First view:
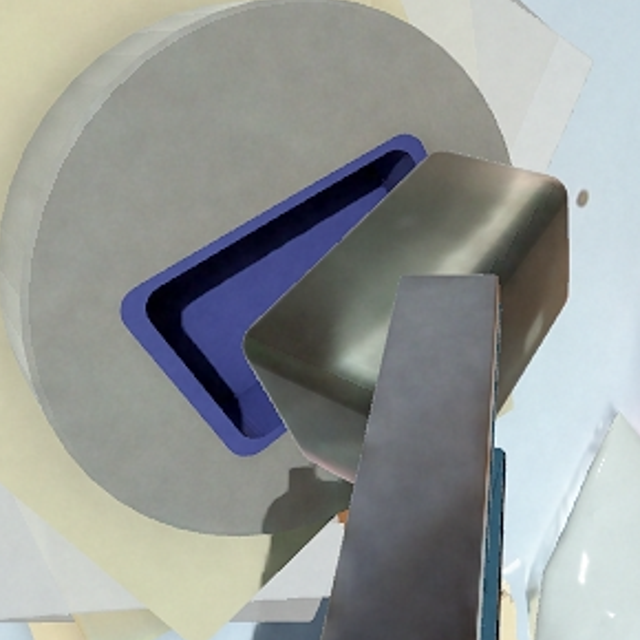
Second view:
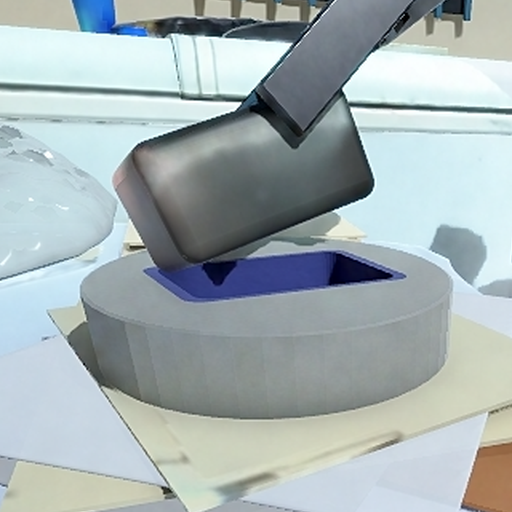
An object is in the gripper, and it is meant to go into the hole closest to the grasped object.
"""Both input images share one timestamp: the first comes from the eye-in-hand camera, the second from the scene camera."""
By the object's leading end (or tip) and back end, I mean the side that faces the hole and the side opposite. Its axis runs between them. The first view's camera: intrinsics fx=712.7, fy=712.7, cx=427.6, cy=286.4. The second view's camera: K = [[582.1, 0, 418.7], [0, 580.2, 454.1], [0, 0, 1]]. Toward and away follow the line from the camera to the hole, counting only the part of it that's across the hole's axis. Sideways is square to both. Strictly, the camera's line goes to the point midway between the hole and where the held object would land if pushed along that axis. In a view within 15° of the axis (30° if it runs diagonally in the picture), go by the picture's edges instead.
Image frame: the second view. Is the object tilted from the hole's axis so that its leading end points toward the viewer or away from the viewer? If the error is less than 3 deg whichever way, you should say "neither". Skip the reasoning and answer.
toward
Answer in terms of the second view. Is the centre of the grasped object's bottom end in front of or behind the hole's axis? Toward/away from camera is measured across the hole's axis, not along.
in front
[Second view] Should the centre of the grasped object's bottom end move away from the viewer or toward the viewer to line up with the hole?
away
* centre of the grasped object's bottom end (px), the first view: [364, 289]
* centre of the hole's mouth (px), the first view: [327, 287]
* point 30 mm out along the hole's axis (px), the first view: [391, 319]
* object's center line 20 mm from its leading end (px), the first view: [431, 315]
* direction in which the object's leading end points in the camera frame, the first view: [-0.85, -0.30, 0.44]
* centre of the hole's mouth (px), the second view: [277, 273]
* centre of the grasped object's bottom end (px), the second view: [269, 235]
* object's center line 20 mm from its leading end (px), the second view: [246, 183]
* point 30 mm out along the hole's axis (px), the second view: [271, 195]
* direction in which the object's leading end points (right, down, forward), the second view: [0.33, 0.84, 0.43]
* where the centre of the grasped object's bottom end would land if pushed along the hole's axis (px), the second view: [272, 275]
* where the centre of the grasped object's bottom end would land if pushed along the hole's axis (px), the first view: [333, 275]
